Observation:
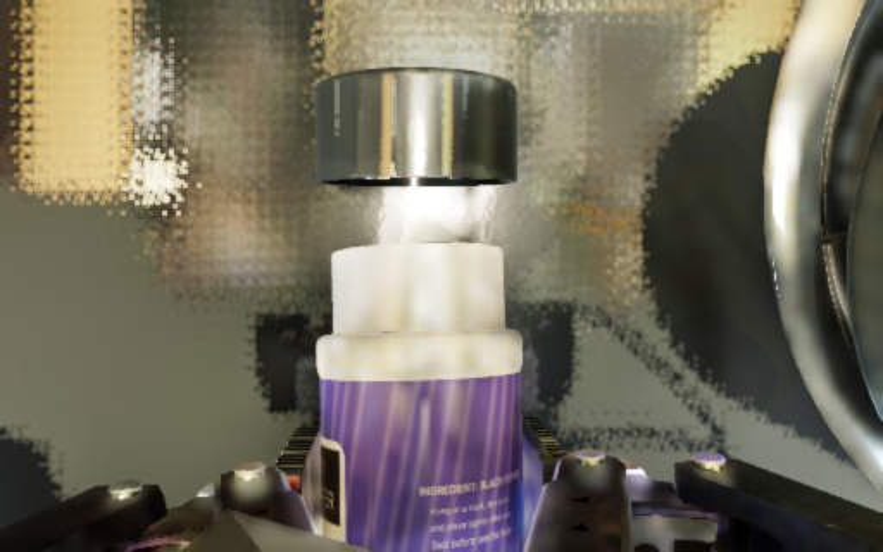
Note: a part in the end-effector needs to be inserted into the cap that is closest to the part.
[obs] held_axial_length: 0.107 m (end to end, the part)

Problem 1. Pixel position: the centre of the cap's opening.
(416, 182)
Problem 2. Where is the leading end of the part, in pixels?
(417, 252)
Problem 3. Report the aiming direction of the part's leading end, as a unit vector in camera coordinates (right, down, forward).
[-0.03, -1.00, 0.08]
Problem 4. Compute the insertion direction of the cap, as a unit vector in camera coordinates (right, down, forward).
[0.00, -1.00, -0.09]
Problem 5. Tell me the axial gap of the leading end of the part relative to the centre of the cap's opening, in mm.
16
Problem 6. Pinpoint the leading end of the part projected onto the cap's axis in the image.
(417, 253)
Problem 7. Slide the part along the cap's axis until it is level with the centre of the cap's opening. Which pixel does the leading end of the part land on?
(417, 182)
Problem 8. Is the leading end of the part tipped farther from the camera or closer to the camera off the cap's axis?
Farther
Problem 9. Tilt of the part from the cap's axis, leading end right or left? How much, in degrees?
1 degree left
